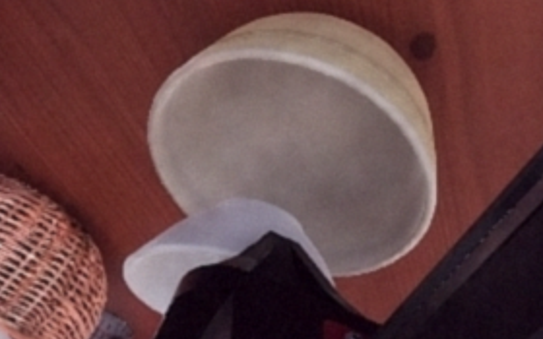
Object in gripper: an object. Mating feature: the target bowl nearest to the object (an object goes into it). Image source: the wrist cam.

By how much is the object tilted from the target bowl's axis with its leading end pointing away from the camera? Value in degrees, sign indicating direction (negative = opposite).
-4
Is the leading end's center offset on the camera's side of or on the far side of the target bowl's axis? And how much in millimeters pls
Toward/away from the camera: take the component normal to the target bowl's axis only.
18.1 mm to the far side
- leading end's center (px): (256, 227)
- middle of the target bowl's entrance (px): (277, 187)
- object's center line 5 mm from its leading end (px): (253, 237)
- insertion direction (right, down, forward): [0.39, -0.75, 0.54]
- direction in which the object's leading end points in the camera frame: [0.28, -0.84, 0.47]
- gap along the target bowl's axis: 9.1 mm
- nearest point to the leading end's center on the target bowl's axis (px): (269, 203)
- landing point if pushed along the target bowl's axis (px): (264, 212)
